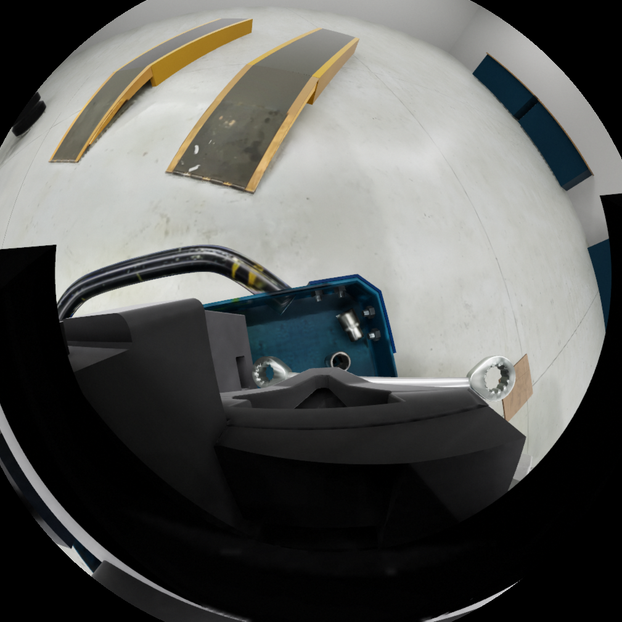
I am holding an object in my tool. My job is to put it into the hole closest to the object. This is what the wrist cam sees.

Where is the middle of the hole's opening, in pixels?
[243, 372]

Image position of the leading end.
[255, 371]

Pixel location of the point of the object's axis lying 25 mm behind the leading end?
[297, 375]

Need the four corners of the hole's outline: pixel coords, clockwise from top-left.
[235, 357], [244, 355], [250, 387], [242, 391]

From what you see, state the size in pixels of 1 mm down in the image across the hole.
1.8

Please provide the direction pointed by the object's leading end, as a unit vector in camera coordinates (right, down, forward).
[-0.92, 0.04, 0.40]

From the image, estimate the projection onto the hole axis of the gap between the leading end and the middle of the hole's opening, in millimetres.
8

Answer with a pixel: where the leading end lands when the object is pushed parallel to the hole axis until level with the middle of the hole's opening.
[242, 372]

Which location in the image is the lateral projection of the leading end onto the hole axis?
[256, 371]

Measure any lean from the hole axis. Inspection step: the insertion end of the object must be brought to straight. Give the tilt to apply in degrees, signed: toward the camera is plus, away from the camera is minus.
6.7°

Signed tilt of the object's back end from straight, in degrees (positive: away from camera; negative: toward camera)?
-6.7°

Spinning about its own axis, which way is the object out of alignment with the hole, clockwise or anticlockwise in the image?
It's out clockwise.

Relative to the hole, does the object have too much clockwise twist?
Yes.

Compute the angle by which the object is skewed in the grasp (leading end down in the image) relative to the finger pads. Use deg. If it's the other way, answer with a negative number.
0.6

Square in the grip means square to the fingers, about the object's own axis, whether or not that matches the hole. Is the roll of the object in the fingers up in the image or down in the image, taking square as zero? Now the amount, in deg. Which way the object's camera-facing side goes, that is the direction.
20.5° up

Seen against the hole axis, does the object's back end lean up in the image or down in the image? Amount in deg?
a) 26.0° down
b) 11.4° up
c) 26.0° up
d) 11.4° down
d

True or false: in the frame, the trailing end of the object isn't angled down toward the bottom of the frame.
False

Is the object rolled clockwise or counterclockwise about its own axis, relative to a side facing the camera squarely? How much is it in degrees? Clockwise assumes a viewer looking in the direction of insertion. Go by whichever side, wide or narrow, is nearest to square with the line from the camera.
5.0° counterclockwise
